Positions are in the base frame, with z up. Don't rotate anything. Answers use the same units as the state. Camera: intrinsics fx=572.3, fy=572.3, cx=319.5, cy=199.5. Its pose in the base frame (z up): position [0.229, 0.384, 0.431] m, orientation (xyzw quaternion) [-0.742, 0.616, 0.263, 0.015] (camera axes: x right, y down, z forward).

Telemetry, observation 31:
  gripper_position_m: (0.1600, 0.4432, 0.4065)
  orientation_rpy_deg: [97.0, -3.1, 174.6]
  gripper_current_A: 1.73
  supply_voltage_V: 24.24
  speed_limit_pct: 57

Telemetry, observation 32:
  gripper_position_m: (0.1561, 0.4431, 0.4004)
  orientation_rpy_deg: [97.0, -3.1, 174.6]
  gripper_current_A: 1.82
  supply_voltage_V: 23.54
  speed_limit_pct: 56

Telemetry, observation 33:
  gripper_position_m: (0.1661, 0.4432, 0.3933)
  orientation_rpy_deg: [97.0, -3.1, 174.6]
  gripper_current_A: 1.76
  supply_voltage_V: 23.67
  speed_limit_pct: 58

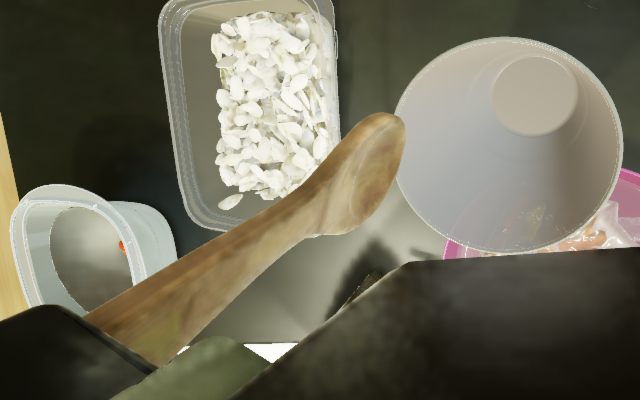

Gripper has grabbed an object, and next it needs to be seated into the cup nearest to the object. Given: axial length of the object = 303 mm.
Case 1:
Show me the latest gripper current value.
1.76 A
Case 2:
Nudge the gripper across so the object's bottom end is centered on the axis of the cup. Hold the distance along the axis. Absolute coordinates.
(0.1758, 0.4004, 0.3933)
